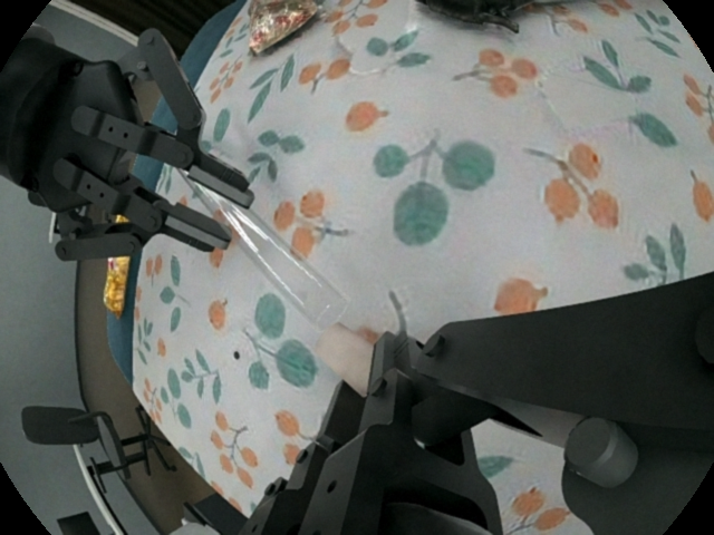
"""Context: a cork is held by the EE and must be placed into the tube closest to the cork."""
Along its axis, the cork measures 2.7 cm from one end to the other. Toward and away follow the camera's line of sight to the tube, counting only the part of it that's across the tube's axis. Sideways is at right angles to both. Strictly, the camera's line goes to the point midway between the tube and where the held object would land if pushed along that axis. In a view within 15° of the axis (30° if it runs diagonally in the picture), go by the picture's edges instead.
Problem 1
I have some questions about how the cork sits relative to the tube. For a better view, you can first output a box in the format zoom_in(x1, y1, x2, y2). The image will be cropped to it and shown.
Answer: zoom_in(270, 270, 410, 410)
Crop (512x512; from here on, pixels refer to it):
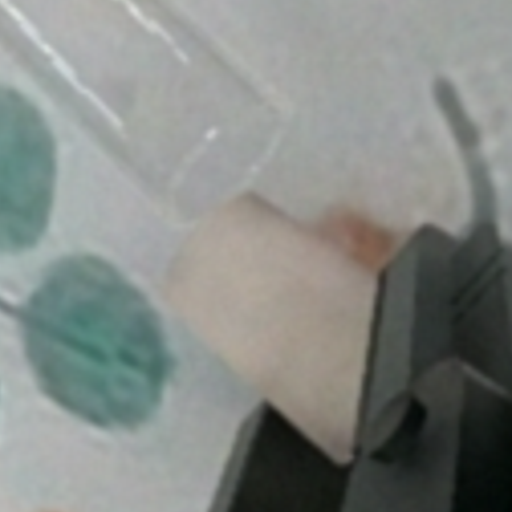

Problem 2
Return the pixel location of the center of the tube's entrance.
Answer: [231, 164]

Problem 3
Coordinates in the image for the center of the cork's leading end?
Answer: [207, 245]

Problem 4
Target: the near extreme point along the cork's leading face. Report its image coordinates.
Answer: [189, 231]

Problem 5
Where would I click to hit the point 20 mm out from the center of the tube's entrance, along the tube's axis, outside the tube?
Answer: [359, 284]

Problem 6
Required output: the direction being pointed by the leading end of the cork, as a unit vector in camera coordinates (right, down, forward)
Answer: [-0.77, -0.53, 0.36]

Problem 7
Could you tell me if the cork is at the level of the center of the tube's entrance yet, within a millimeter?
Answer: No

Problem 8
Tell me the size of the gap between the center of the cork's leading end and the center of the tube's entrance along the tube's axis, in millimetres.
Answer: 4.6 mm

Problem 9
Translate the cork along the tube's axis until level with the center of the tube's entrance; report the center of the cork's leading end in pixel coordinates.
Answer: [180, 218]

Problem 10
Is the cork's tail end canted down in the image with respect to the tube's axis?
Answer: No

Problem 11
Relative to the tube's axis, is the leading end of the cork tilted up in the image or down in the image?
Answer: Down

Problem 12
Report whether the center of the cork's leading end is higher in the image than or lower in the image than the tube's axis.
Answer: Lower

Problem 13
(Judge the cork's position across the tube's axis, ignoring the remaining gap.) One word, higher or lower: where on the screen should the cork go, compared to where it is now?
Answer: higher

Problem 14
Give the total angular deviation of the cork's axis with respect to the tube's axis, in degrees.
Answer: 5 deg
